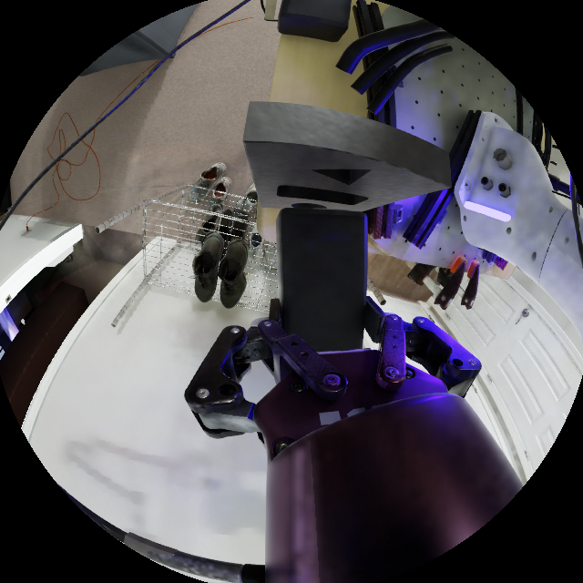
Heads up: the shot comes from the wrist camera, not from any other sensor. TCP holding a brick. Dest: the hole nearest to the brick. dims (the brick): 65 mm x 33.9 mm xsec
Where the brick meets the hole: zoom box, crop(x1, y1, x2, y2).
crop(230, 130, 470, 370)
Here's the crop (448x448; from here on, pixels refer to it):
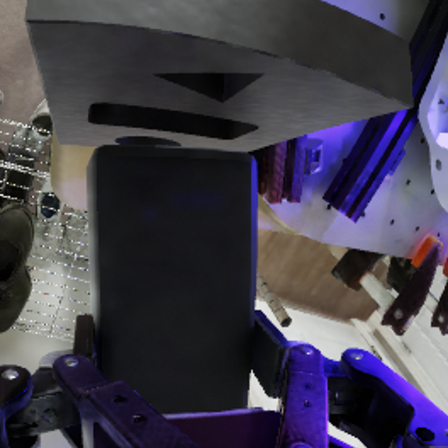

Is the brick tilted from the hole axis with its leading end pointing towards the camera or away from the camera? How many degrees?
0 degrees

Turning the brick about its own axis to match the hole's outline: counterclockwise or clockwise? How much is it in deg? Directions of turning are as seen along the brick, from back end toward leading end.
Counterclockwise, 3 degrees

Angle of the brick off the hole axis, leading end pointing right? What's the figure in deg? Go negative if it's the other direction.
-5

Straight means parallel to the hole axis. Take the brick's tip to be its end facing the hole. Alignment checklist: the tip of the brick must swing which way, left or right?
right

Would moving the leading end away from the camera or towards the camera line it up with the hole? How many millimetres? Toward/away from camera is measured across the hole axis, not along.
Can't tell exactly from this view: somewhere between 3.0 mm towards and 10.0 mm away. A closer look or another angle would help.

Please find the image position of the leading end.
(169, 151)

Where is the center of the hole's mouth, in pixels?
(170, 122)

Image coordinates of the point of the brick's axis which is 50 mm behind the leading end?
(171, 274)

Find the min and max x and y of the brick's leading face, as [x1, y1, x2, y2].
[88, 142, 256, 161]

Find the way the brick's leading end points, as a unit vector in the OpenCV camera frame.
[-0.02, -0.98, -0.20]

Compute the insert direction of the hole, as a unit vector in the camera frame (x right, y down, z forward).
[0.07, -0.97, -0.22]

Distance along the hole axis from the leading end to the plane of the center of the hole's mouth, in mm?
13.4 mm

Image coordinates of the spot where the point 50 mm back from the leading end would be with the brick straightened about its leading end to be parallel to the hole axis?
(159, 274)

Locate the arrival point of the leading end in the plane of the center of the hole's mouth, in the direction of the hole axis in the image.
(171, 120)

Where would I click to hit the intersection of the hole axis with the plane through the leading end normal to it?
(168, 153)
